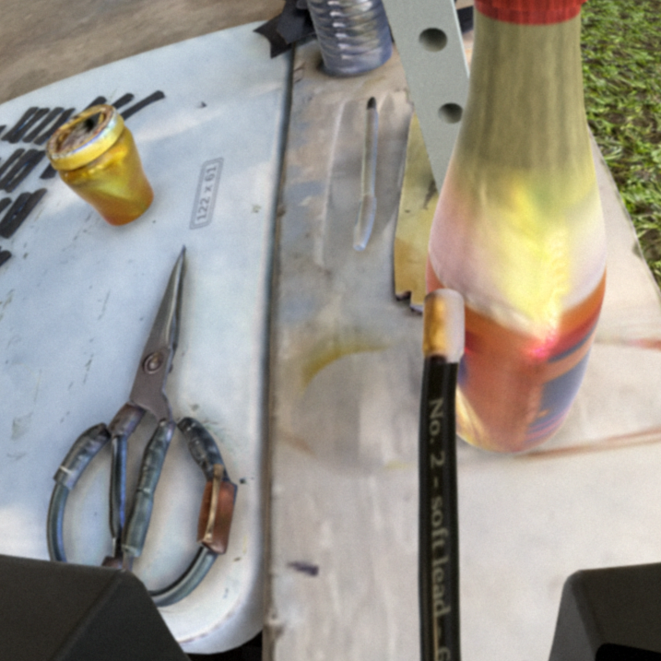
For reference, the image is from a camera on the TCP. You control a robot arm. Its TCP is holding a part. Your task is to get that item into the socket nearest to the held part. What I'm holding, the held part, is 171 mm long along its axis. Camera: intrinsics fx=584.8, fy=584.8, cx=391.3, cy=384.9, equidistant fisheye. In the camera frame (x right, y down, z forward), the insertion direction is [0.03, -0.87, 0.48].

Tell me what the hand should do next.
It's lined up and straight, so slide it straight in.
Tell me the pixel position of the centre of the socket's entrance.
(432, 40)
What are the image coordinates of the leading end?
(443, 299)
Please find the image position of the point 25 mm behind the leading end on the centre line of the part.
(445, 373)
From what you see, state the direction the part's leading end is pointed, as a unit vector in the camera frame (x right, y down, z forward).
[0.03, -0.87, 0.50]
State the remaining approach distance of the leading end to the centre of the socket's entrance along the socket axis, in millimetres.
159.6 mm
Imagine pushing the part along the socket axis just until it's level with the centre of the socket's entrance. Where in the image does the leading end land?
(432, 40)
